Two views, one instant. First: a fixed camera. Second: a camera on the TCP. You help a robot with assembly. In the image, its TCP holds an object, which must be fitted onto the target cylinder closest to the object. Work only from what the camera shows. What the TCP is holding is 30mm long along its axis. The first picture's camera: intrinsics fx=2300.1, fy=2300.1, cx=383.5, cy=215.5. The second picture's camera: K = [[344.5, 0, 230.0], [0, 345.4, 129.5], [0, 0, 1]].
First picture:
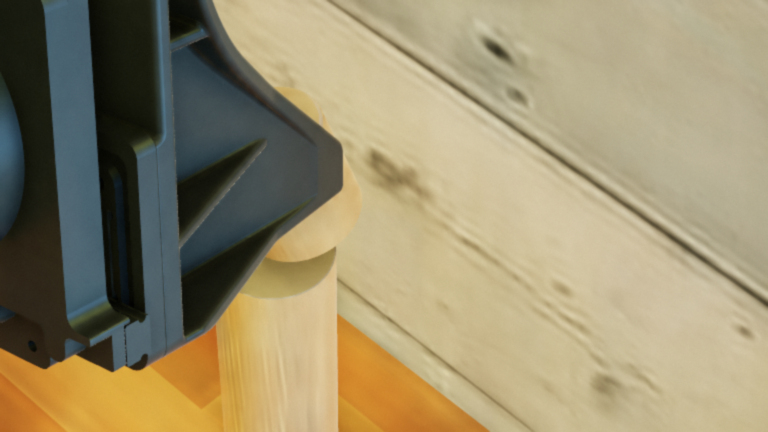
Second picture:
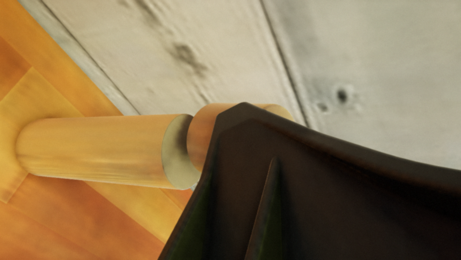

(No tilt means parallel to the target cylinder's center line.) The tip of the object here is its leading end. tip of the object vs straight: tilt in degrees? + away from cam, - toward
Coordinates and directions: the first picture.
+2°
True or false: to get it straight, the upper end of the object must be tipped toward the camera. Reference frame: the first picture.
False
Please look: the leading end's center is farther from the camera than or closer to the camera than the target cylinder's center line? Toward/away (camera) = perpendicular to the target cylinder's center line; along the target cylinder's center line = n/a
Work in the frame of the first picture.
farther
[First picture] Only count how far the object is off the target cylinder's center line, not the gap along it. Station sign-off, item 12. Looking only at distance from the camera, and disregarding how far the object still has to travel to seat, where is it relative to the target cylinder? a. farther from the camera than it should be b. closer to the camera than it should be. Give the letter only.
a
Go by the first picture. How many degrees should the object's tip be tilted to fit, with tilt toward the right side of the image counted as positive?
-17°
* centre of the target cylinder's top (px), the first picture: [273, 250]
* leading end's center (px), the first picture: [303, 211]
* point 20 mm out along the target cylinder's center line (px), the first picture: [271, 194]
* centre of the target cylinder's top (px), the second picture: [186, 151]
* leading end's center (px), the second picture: [216, 139]
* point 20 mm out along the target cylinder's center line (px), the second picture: [231, 152]
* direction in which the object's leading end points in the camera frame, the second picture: [-0.69, -0.07, 0.72]
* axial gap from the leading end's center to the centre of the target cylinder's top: 9 mm
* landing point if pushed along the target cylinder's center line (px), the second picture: [196, 139]
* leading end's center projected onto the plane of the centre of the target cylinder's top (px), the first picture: [304, 237]
